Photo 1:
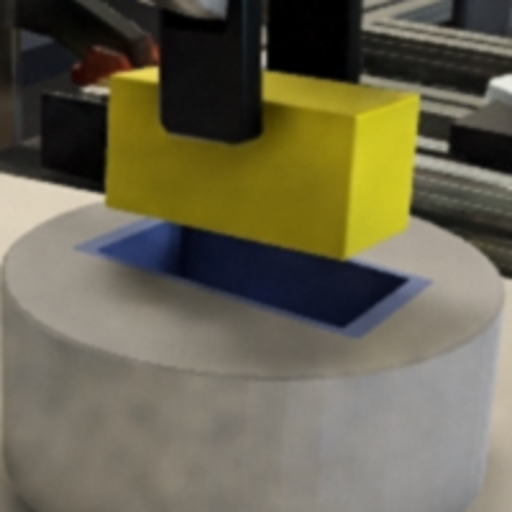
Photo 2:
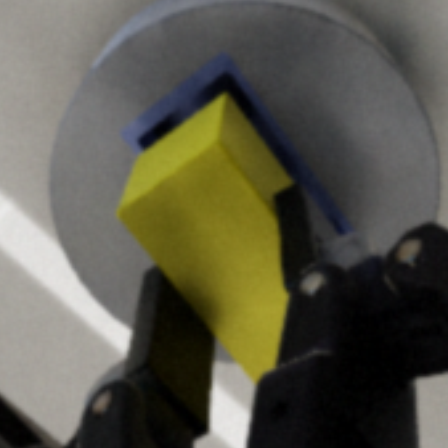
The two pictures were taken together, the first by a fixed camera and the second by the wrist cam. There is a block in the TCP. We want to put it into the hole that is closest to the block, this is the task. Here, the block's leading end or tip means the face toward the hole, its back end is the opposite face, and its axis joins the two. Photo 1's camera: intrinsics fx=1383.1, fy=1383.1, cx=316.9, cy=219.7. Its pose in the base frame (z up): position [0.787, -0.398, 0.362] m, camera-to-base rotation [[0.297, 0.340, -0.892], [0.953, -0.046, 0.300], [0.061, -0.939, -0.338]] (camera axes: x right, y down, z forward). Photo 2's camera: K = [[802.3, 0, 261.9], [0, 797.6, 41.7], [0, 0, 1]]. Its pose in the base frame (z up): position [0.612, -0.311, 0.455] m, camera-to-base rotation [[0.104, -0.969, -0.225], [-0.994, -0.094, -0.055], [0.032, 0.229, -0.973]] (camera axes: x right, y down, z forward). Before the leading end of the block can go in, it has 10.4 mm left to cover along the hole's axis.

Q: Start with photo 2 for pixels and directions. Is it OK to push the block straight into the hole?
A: No. Tilt the block's back end 5 degrees to the near side, pivoting on its leading end. Then slide it straight in.
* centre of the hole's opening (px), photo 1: (255, 265)
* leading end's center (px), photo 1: (258, 219)
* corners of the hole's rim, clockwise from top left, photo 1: (93, 250), (183, 213), (418, 281), (340, 328)
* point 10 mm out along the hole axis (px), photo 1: (257, 221)
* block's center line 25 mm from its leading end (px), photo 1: (262, 102)
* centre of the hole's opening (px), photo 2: (246, 192)
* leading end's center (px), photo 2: (246, 209)
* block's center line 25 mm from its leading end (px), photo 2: (245, 265)
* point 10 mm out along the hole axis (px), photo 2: (247, 208)
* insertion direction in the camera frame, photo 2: [-0.03, -0.23, 0.97]
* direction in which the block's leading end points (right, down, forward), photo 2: [-0.01, -0.31, 0.95]
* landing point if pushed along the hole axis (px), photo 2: (245, 193)
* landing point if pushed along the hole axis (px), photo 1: (255, 265)
